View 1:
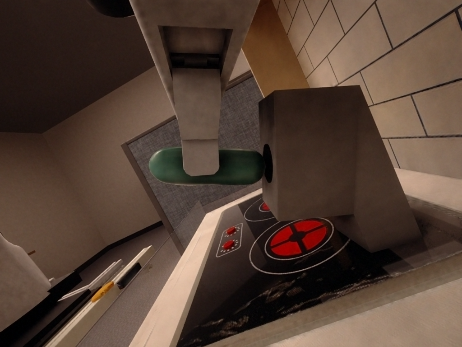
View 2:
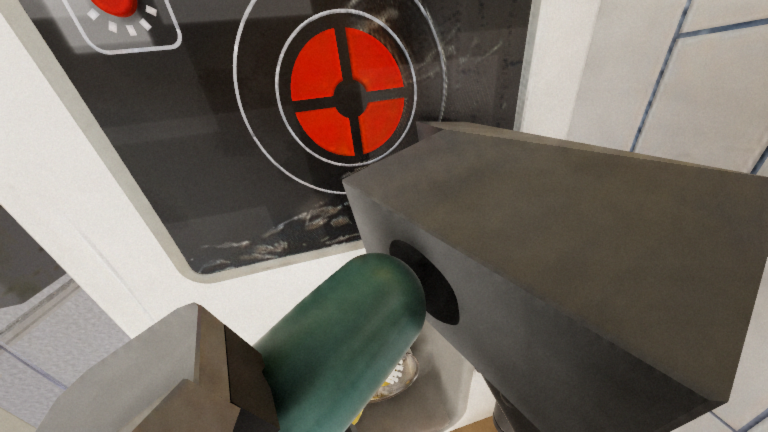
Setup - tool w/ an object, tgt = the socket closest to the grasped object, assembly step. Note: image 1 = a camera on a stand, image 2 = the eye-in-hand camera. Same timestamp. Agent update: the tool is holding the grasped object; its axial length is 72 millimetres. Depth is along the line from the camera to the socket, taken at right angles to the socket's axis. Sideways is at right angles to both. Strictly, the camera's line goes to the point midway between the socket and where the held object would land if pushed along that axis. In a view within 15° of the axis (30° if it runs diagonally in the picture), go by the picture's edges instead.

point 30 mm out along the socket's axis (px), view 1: [220, 166]
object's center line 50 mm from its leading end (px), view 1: [186, 165]
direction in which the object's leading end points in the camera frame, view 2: [0.69, -0.59, 0.41]
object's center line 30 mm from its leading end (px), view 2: [311, 370]
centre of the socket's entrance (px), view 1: [267, 162]
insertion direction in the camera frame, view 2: [0.78, -0.48, 0.39]
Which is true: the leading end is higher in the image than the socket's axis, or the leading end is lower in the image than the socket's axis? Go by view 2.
higher
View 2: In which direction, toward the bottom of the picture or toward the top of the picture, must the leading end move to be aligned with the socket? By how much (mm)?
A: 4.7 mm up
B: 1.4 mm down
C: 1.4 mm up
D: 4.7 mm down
D
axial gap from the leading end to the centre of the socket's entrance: 1.1 mm
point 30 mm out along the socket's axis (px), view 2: [316, 369]
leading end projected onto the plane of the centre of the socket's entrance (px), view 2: [411, 267]
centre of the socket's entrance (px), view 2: [421, 283]
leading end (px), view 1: [264, 166]
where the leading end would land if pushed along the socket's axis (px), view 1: [266, 166]
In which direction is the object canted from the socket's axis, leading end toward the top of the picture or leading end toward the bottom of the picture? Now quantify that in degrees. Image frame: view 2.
up, 8°
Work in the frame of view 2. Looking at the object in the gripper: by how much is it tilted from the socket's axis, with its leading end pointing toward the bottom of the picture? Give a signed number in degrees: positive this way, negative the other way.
-8
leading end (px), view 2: [407, 269]
